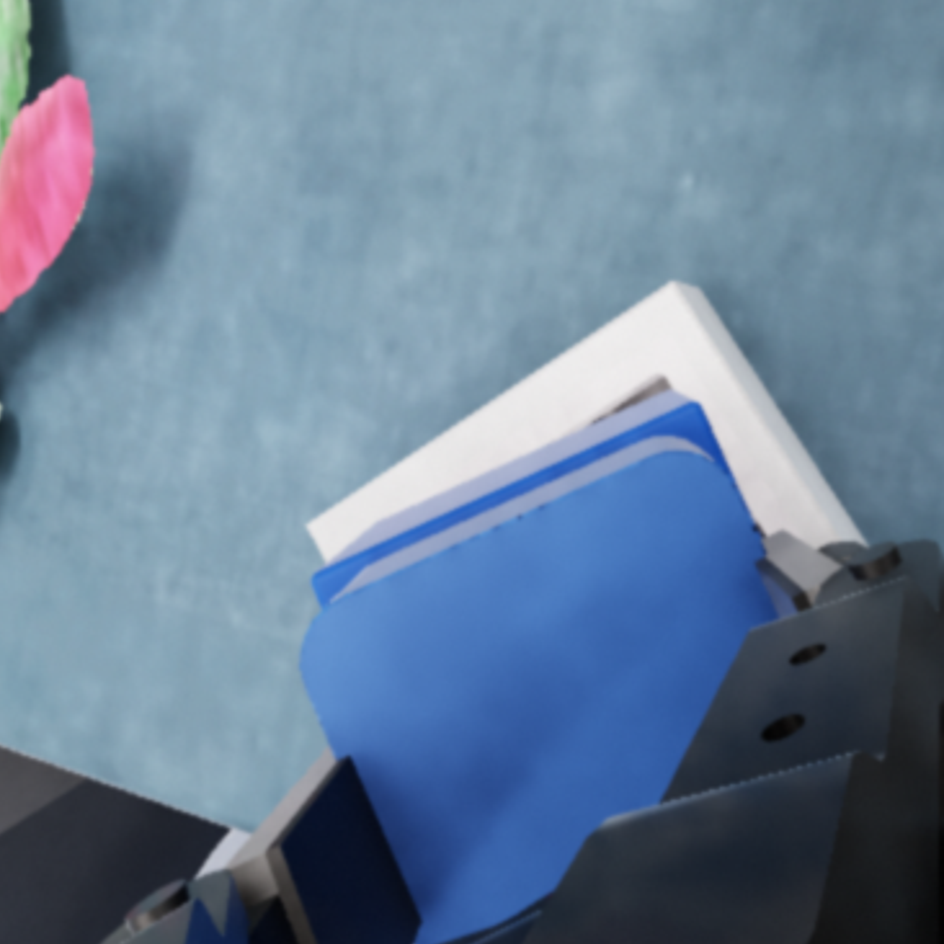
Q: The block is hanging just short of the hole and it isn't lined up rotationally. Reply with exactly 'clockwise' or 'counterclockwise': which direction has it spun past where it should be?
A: clockwise
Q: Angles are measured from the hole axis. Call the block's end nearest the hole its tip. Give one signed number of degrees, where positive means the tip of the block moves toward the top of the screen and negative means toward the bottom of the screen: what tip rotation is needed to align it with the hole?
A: 2
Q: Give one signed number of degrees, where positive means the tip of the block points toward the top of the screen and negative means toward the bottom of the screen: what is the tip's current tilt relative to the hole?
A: -2
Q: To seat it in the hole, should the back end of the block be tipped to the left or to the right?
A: left
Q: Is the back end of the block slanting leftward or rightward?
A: It slants rightward.
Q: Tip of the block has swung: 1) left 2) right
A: 1
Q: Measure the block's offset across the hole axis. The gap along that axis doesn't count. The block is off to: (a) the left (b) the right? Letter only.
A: a
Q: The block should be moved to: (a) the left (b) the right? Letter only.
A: b
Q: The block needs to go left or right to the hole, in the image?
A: Right
